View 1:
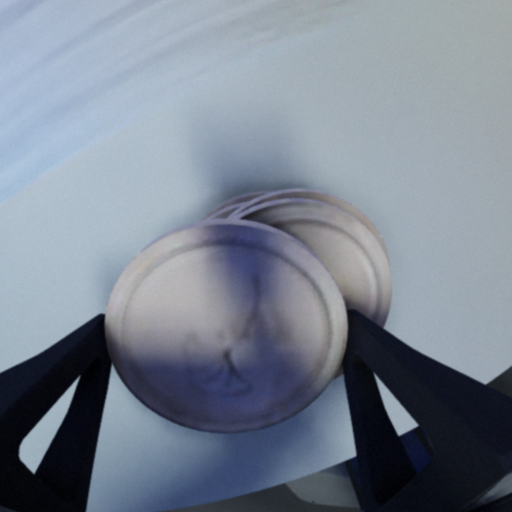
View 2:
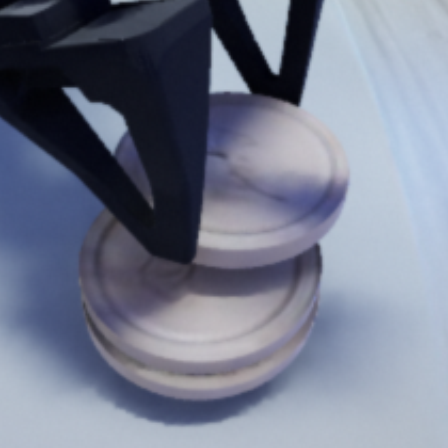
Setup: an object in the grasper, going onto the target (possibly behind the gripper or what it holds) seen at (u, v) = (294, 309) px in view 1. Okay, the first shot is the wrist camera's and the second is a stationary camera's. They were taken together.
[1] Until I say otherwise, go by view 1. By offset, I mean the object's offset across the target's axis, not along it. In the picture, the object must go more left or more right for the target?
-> More right
